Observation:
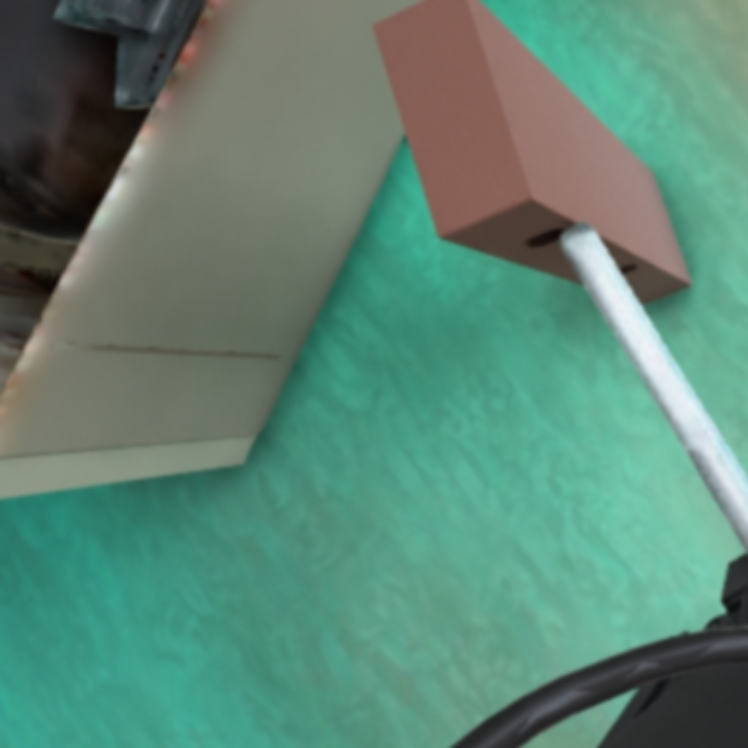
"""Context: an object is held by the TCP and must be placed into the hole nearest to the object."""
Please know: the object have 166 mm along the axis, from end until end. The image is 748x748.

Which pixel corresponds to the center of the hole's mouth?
[546, 238]
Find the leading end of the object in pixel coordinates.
[573, 231]
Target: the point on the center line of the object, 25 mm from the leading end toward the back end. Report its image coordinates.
[621, 309]
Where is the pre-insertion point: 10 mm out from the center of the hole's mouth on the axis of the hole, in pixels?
[557, 272]
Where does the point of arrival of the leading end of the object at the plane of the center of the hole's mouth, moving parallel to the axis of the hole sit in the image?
[572, 226]
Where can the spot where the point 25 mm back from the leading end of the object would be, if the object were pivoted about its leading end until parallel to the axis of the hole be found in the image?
[602, 318]
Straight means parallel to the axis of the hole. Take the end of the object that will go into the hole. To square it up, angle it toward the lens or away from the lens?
Toward the lens
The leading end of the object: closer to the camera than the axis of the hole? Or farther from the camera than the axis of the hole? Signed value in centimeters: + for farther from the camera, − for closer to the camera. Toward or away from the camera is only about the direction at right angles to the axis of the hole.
-0.3
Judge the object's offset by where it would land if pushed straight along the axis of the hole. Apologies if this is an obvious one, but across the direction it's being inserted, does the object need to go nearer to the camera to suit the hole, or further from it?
further
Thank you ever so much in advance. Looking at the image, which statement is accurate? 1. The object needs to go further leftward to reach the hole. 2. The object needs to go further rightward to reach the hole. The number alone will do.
1
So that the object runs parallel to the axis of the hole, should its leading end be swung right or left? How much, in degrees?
12° right
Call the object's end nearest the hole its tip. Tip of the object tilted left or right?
Left
